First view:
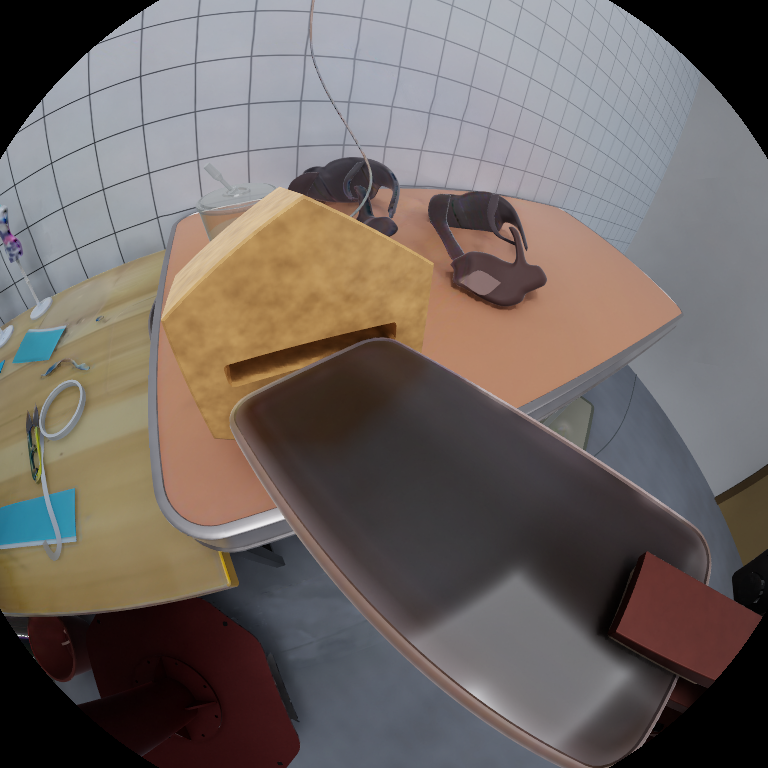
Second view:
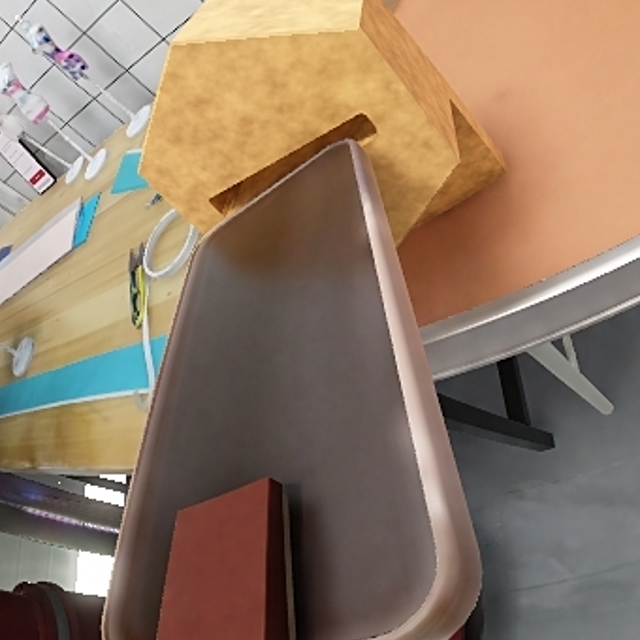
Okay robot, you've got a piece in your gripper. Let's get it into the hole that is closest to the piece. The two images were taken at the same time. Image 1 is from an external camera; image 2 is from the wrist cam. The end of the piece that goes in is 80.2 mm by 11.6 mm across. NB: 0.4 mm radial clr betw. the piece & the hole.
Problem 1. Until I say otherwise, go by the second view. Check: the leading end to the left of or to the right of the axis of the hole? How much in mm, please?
1.3 mm left

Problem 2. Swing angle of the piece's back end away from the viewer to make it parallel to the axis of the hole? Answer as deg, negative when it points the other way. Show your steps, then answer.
Leading end at [277, 196]
50 mm back along its center line: [271, 275]
If it were straight, that would be at [250, 298]
The difference has a component of 23.1 px toward the viewer
At about 1.92 px/mm, that's 23.1 / 1.92 = 12.0 mm
Its back end leans asin(12.0 / 50) = 14° that way, so its leading end points away from the viewer
So: 14

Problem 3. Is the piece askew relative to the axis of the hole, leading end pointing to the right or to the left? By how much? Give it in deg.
5° left

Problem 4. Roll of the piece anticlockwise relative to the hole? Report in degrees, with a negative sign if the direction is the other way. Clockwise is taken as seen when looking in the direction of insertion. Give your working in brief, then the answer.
Across its leading end, its midline runs from [215, 239] to [344, 148]
Matched to the hole, that would run from [215, 239] to [345, 149]
So it's rolled about 1° anticlockwise
So: 1

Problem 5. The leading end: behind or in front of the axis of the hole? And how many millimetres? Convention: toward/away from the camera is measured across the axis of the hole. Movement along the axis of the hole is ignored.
6.0 mm behind

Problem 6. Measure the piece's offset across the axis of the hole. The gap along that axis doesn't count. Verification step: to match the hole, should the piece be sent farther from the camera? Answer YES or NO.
NO
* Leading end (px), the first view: [310, 373]
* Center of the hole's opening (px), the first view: [315, 352]
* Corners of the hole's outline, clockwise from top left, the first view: [222, 366], [396, 321], [395, 343], [230, 388]
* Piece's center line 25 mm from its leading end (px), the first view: [344, 403]
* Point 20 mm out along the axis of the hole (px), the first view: [330, 380]
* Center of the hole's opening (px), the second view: [287, 170]
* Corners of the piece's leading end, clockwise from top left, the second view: [206, 230], [335, 137], [353, 159], [224, 248]
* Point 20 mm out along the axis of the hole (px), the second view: [278, 204]
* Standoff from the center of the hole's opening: 9.5 mm
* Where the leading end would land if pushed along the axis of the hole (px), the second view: [281, 181]
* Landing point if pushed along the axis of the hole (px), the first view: [304, 360]
